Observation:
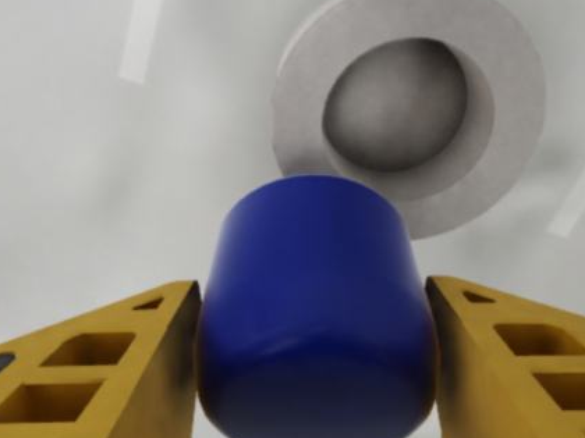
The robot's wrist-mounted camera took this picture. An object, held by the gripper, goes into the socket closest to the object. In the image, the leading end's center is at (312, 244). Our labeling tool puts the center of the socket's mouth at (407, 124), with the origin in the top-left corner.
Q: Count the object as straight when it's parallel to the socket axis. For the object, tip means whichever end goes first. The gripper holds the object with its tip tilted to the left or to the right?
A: The tip is tilted to the right.

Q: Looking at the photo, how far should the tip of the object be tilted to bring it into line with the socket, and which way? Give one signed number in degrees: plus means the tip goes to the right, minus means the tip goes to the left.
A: -4°

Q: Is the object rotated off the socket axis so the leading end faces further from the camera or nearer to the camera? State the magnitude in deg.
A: Nearer, 11°

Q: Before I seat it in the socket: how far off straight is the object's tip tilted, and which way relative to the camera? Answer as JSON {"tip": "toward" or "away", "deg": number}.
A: {"tip": "toward", "deg": 11}

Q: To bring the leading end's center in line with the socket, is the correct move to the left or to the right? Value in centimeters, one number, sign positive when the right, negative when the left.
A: 3.09

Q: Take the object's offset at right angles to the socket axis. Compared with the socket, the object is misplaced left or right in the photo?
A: Left

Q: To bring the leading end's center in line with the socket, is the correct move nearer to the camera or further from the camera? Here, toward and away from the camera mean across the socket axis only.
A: Nearer

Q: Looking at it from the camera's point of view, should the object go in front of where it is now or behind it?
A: front

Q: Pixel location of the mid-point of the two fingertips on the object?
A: (312, 292)

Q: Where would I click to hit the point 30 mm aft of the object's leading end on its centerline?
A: (316, 368)

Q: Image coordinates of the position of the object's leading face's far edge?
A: (337, 302)

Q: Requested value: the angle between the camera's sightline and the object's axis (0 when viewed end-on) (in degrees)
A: 45°

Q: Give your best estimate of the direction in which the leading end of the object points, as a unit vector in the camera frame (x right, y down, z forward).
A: [0.01, -0.53, 0.85]

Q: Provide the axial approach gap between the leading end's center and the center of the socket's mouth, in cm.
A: 2.03 cm

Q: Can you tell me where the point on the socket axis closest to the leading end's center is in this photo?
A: (429, 154)

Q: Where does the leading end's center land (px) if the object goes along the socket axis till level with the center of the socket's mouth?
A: (310, 203)
